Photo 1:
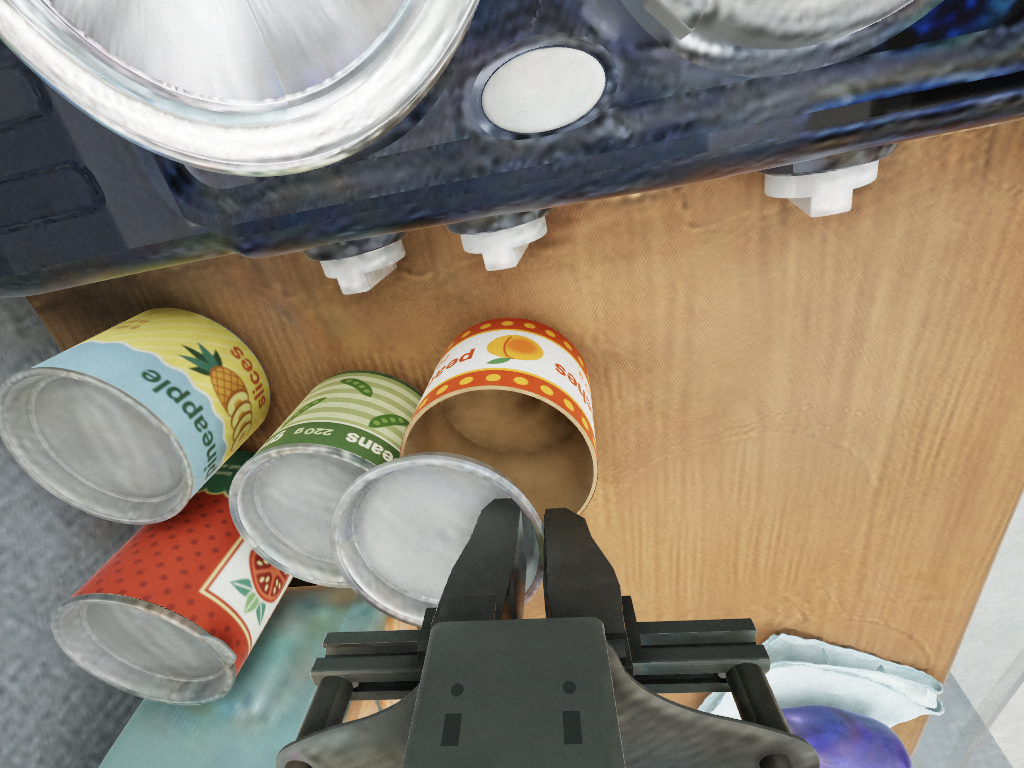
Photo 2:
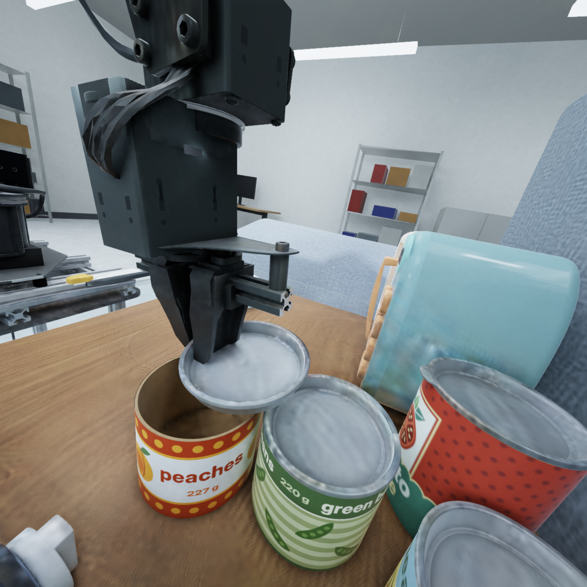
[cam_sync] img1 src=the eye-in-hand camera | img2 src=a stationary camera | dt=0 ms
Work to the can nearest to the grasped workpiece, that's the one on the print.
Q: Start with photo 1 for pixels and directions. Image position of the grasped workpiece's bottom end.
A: (443, 532)
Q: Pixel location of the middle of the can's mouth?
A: (497, 471)
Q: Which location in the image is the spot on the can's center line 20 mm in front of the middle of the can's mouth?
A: (489, 515)
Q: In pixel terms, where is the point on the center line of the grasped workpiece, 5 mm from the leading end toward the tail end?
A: (440, 543)
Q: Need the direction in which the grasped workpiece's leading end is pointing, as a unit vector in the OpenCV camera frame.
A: [0.06, -0.40, 0.92]
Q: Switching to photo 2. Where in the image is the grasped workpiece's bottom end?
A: (247, 366)
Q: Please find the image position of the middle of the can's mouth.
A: (206, 386)
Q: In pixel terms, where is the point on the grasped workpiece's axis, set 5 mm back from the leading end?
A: (247, 359)
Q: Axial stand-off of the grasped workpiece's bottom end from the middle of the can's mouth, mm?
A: 14.9 mm
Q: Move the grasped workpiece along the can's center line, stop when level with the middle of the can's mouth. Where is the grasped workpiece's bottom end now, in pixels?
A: (244, 388)
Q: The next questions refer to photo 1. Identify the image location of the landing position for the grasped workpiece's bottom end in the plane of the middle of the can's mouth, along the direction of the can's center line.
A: (452, 499)
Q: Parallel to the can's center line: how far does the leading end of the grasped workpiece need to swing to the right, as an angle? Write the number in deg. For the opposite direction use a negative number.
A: 0
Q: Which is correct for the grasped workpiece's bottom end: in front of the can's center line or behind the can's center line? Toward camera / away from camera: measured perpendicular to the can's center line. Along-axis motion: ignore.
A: behind
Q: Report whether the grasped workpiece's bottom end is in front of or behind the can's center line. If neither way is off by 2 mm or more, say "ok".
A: behind
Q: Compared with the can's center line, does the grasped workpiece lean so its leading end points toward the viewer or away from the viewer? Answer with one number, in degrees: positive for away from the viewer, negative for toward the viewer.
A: 6
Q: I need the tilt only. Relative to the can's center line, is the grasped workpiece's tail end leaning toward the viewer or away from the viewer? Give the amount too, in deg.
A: toward, 6 degrees
